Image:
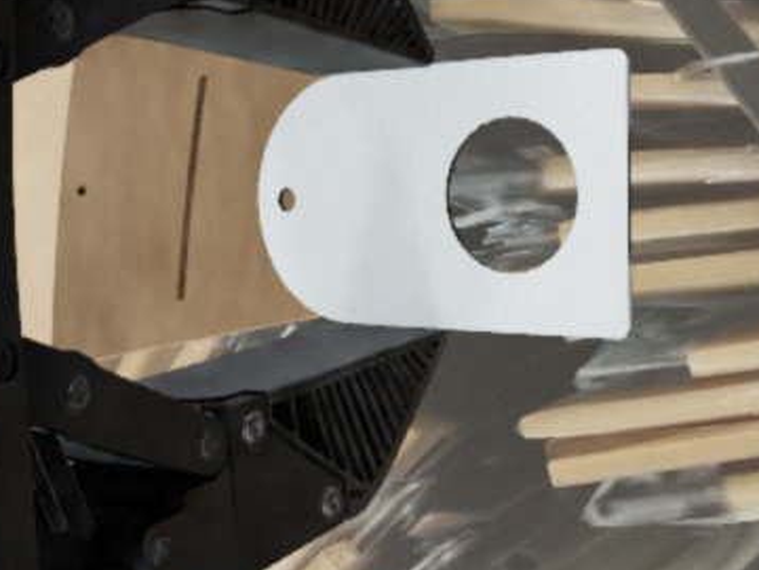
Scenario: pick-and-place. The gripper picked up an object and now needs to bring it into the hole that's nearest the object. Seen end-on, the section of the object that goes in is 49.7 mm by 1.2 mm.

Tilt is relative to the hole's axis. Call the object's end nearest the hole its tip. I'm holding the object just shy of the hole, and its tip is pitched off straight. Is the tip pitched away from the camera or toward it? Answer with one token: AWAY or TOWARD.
AWAY

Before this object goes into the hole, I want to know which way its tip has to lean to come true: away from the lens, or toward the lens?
Toward the lens

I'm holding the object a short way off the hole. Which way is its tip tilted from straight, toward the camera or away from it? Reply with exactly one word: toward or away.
away

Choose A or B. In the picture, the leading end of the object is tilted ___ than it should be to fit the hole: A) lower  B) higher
A

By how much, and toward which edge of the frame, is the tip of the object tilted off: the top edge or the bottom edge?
8° toward the bottom edge
